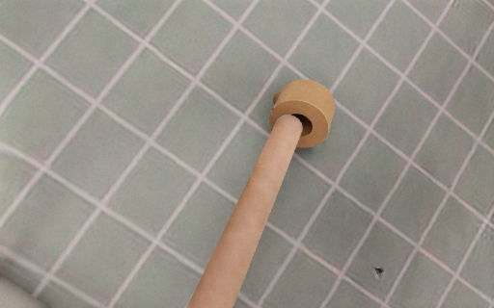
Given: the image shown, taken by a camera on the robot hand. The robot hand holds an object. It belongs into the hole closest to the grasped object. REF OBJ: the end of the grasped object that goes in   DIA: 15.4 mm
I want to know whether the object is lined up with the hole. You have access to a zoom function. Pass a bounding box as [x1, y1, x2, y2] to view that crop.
[250, 90, 350, 190]
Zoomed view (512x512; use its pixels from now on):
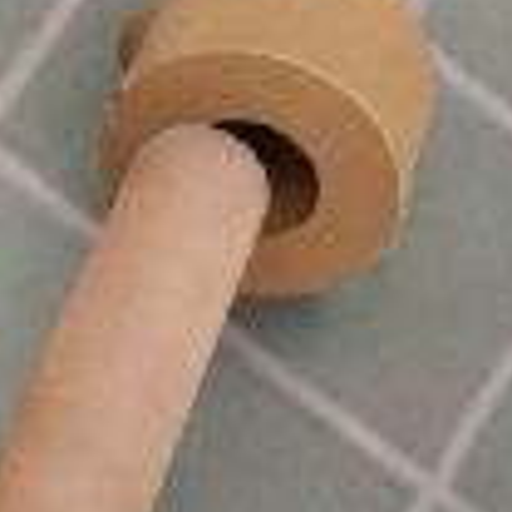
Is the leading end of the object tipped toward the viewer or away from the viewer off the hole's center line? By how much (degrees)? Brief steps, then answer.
Leading end at [208, 166]
30 mm back along its center line: [127, 354]
If it were straight, that would be at [132, 352]
The difference has a component of 3.9 px away from the viewer
At about 6.92 px/mm, that's 3.9 / 6.92 = 0.6 mm
Its rear end leans asin(0.6 / 30) = 1° that way, so its leading end points toward the viewer
=> toward, 1 deg
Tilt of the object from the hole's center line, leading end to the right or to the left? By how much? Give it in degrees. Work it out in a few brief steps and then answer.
Leading end at [208, 166]
30 mm back along its center line: [127, 354]
If it were straight, that would be at [132, 352]
The difference has a component of 3.1 px to the left
At about 10.15 px/mm, that's 3.1 / 10.15 = 0.3 mm
Its rear end leans asin(0.3 / 30) = 1° that way, so its leading end points to the right
=> right, 1 deg
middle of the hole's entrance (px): [246, 180]
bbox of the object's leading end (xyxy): [150, 116, 267, 213]
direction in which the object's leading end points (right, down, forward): [0.35, -0.68, 0.65]
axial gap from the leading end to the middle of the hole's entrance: 0.6 mm
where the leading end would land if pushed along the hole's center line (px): [209, 162]
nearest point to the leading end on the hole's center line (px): [245, 183]
